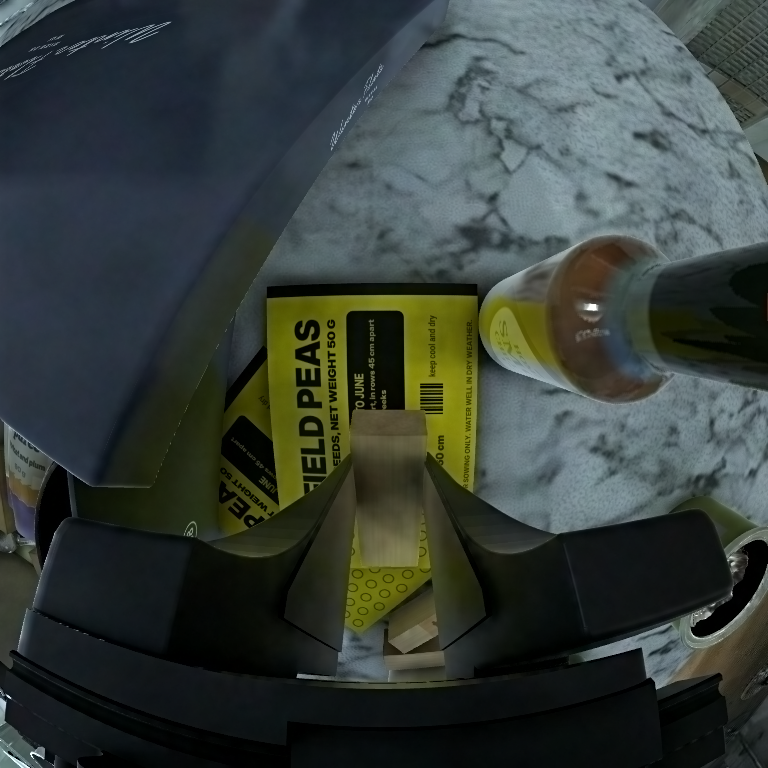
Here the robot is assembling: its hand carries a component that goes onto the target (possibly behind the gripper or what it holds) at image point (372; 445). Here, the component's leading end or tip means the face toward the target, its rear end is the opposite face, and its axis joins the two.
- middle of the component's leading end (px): (389, 486)
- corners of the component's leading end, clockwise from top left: (352, 408), (425, 408), (416, 541), (362, 541)
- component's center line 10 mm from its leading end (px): (389, 504)
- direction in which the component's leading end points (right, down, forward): [0.02, -0.50, 0.87]
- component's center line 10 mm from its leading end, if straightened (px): (388, 496)
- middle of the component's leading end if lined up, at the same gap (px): (366, 472)
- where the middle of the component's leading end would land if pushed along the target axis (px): (391, 456)
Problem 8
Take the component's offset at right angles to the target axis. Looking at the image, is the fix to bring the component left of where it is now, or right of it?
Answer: The fix is to bring it left.
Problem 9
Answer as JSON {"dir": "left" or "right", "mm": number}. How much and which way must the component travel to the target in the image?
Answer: {"dir": "left", "mm": 9.9}
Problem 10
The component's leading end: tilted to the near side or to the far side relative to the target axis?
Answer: near side
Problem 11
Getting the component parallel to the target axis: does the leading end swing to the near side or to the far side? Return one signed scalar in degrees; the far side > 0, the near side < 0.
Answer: 22
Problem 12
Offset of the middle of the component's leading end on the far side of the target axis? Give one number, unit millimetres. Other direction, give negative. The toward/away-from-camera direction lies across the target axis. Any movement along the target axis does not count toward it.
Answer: 4.6
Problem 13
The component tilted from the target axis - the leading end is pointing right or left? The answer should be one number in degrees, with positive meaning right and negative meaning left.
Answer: -3
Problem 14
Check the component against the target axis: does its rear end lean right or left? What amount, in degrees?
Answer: right, 3°
